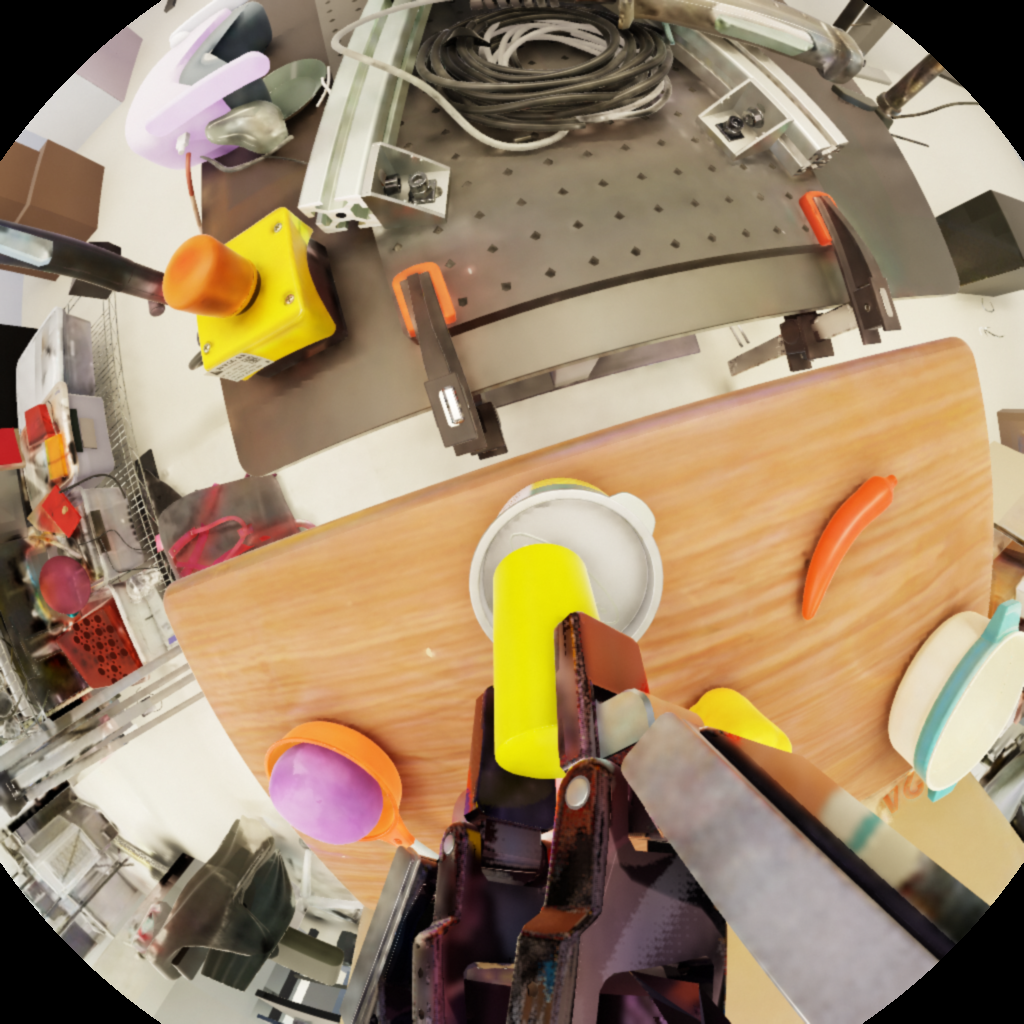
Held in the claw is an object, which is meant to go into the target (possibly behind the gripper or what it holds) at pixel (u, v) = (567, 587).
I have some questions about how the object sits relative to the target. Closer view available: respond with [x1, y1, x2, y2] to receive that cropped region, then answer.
[440, 440, 790, 790]
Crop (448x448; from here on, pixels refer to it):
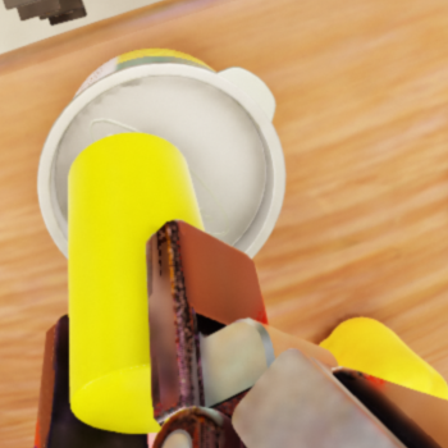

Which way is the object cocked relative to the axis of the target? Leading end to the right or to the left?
left

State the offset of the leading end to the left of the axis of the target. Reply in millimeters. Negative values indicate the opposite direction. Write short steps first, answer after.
Leading end at (128, 179), target at (163, 189)
Gap along the axis ≈ 6.8 mm
Pushed straight in, it lands at (128, 171)
Its miss has a component of 32.8 px to the left
Scale that way ≈ 3.87 px/mm
Offset = 32.8 / 3.87 = 8.5 mm
=> 8.5

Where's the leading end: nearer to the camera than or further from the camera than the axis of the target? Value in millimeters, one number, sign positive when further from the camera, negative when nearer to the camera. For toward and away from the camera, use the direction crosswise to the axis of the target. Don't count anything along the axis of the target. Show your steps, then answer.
Leading end at (128, 179), target at (163, 189)
Gap along the axis ≈ 6.8 mm
Pushed straight in, it lands at (128, 171)
Its miss has a component of 20.8 px nearer to the camera
Scale that way ≈ 3.66 px/mm
Offset = 20.8 / 3.66 = 5.7 mm
=> -5.7

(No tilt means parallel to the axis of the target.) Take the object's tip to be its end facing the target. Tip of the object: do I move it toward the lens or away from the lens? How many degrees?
Away from the lens, 24°

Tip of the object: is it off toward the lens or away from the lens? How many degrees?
Toward the lens, 24°
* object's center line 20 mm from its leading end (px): (136, 240)
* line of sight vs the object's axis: 42 deg
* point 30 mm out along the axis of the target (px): (171, 236)
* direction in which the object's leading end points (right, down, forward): [-0.03, -0.54, 0.84]
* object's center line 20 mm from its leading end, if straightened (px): (128, 209)
